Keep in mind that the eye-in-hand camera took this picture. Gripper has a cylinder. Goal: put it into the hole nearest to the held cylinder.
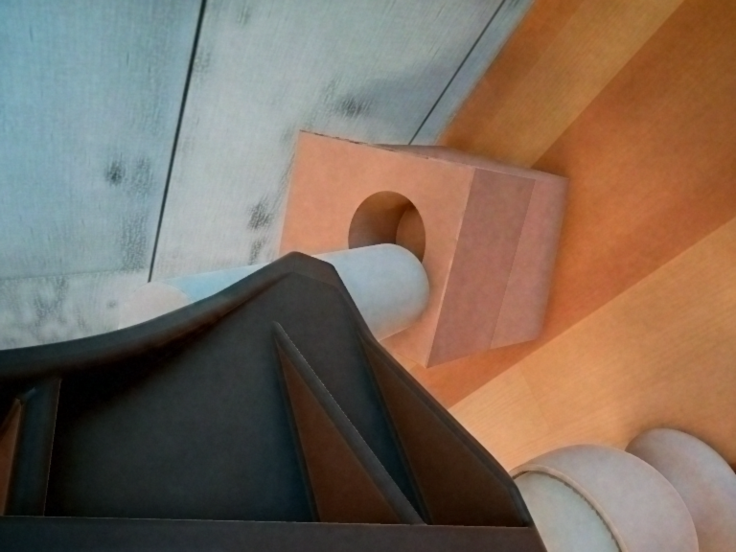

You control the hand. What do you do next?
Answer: Tilt the cylinder's rear end 5° up in the image and 10° away from the camera, pivoting on its leading end. Move the cylinder 15 mm up in the image and 3 mm away from the camera. Then push it straight in.
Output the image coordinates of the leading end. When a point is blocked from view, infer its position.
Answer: x=389, y=287
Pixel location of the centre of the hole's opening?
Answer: x=384, y=240
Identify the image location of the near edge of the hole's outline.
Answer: x=425, y=237
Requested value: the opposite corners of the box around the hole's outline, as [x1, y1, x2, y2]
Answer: [348, 190, 425, 290]
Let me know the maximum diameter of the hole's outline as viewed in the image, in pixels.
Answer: 100 px
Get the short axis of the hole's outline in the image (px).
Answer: 77 px
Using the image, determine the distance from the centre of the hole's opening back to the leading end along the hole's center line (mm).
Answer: 3 mm
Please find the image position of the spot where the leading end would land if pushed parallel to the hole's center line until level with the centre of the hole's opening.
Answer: x=394, y=286
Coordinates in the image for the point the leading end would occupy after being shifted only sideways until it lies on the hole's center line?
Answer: x=379, y=240
